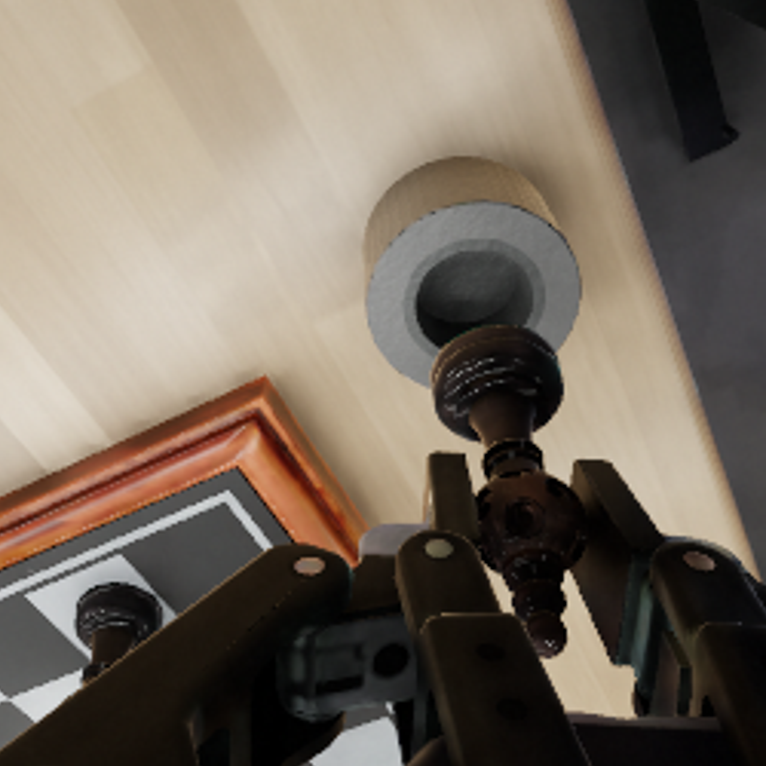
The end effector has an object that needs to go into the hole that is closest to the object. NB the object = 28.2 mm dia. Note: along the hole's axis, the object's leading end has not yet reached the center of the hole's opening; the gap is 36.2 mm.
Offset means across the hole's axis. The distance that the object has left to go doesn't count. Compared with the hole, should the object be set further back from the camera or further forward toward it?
Further back
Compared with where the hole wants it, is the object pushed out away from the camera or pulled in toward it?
Pulled in
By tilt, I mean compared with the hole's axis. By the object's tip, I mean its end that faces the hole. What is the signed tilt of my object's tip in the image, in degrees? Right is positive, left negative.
3°
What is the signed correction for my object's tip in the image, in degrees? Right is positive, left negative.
-3°
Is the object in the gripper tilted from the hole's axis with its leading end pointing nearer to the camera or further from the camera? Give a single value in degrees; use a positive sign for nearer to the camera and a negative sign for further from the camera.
9
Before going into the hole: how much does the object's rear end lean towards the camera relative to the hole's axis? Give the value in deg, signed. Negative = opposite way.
-9
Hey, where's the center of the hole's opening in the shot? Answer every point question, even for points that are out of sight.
[473, 304]
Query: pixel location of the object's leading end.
[493, 371]
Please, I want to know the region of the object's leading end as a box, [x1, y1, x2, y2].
[429, 321, 557, 417]
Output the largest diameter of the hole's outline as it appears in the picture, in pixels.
120
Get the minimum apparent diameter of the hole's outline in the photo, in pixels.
104
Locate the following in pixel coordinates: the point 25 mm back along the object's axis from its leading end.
[509, 454]
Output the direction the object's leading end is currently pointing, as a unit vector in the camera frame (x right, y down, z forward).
[-0.03, -0.67, 0.74]
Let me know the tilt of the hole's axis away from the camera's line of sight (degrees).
28
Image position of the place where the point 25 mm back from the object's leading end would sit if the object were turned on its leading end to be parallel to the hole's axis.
[513, 438]
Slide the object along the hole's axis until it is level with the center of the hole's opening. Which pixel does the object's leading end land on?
[471, 297]
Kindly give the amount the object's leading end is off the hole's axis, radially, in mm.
2.1
